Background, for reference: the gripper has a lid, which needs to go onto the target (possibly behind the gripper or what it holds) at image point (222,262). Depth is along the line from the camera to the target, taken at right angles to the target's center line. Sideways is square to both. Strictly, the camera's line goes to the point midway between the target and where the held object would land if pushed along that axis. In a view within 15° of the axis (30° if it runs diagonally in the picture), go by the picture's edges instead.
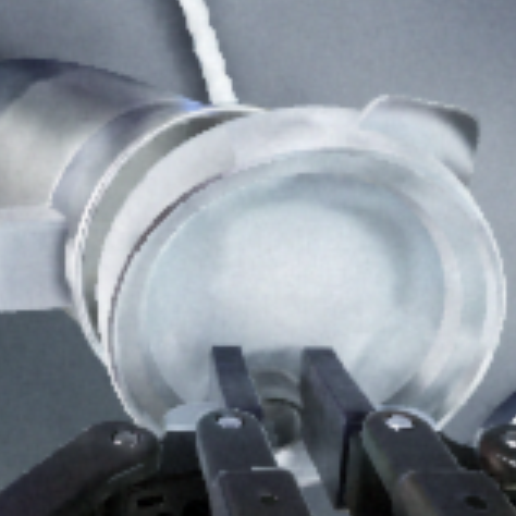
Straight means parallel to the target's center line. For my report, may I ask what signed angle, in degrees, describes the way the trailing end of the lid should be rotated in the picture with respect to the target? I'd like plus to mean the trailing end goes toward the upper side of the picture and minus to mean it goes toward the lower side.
+19°
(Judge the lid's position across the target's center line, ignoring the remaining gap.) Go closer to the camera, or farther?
Closer.
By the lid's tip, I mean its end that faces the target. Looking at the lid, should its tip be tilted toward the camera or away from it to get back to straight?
toward
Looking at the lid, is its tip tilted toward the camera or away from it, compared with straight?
away
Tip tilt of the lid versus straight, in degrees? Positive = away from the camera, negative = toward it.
+14°
